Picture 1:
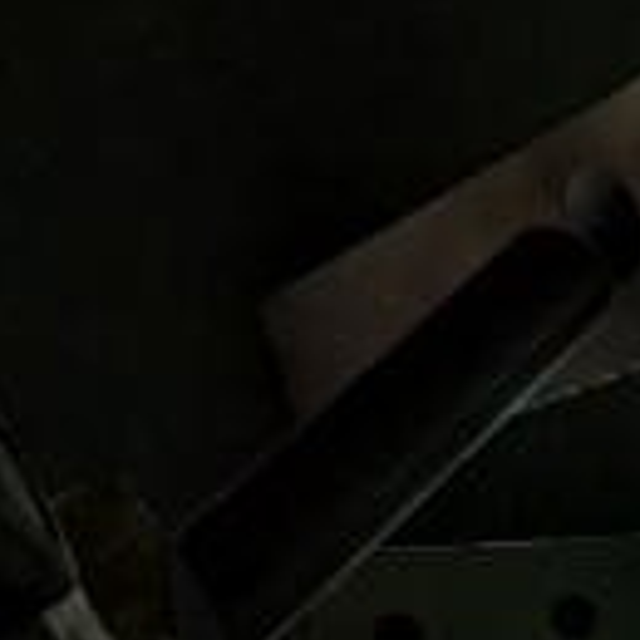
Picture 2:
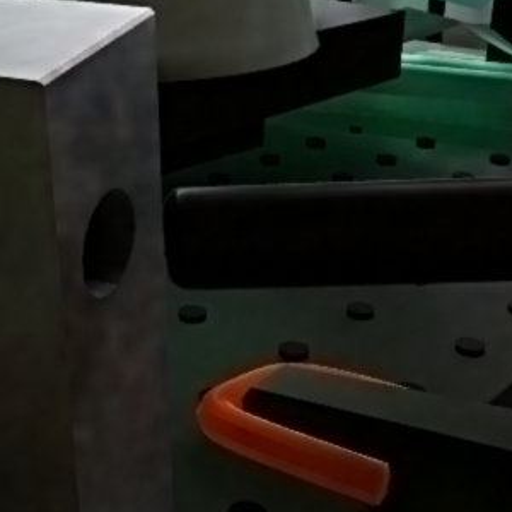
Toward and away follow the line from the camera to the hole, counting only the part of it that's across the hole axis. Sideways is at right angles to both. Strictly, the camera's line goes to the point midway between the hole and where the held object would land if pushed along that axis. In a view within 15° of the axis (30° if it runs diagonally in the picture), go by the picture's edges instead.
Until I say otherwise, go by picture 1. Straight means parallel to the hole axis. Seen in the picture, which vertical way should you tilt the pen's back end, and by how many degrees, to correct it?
Up, 21°
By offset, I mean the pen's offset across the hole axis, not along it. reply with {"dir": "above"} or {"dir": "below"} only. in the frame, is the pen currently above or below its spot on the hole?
{"dir": "below"}
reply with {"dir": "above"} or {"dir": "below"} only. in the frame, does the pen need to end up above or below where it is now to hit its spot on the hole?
{"dir": "above"}
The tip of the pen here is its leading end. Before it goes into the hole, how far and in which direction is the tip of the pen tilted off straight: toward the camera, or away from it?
4° away from the camera
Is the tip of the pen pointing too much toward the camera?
No
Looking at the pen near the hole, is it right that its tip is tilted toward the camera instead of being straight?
No
